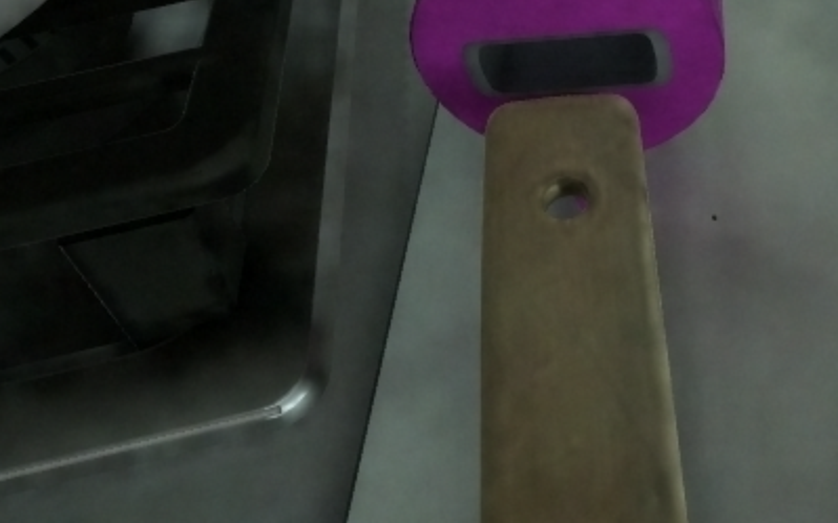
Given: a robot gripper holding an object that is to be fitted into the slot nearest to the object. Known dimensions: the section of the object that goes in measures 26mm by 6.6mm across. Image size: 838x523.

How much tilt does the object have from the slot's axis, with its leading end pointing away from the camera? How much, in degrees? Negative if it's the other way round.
-6
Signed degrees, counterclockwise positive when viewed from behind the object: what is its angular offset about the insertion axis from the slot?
-7
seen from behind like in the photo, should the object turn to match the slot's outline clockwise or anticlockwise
anticlockwise
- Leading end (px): [561, 102]
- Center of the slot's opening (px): [568, 64]
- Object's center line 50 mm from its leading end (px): [576, 399]
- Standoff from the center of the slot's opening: 9.2 mm
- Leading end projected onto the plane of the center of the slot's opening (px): [566, 64]
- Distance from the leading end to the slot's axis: 0.2 mm
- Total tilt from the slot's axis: 10 degrees
